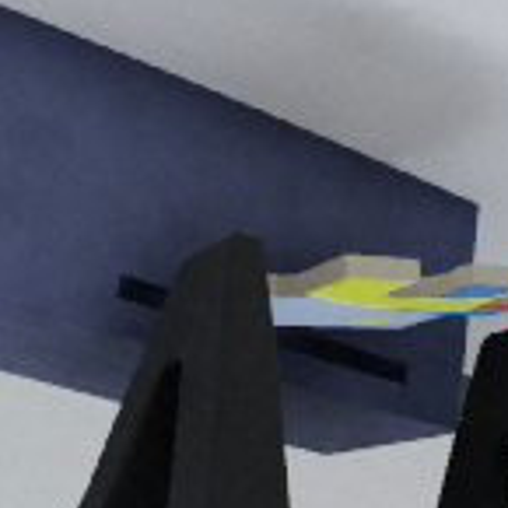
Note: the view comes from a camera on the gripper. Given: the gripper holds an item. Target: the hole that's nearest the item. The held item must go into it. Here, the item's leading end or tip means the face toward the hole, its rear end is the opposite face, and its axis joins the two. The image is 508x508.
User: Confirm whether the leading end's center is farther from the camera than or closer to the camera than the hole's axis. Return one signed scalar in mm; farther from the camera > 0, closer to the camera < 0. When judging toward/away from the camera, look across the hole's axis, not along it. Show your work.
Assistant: Leading end at (317, 317), hole at (272, 333)
Gap along the axis ≈ 6.5 mm
Pushed straight in, it lands at (293, 326)
Its miss has a component of 22.0 px farther from the camera
Scale that way ≈ 5.85 px/mm
Offset = 22.0 / 5.85 = 3.8 mm
Answer: 3.8
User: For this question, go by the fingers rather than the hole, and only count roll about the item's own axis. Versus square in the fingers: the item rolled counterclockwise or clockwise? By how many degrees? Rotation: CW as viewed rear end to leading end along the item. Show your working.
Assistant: Across its leading end, its midline runs from (316, 308) to (318, 326)
Square in the fingers, that would run from (317, 308) to (316, 326)
So it's rolled about 11° counterclockwise
Answer: 11 degrees counterclockwise
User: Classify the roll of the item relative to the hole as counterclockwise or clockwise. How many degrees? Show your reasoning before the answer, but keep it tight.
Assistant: Across its leading end, its midline runs from (316, 308) to (318, 326)
Matched to the hole, that would run from (318, 308) to (316, 326)
So it's rolled about 15° counterclockwise
Answer: 15 degrees counterclockwise
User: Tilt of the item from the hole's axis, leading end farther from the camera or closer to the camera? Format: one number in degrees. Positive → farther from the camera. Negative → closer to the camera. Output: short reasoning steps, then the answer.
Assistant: Leading end at (317, 317)
20 mm back along its center line: (404, 287)
If it were straight, that would be at (402, 285)
The difference has a component of 0.9 px farther from the camera
At about 6.18 px/mm, that's 0.9 / 6.18 = 0.1 mm
Its rear end leans asin(0.1 / 20) = 0° that way
Answer: 0
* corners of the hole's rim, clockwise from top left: (121, 273), (408, 364), (405, 385), (116, 297)
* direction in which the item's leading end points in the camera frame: [-0.64, 0.16, 0.75]
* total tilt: 1 degree
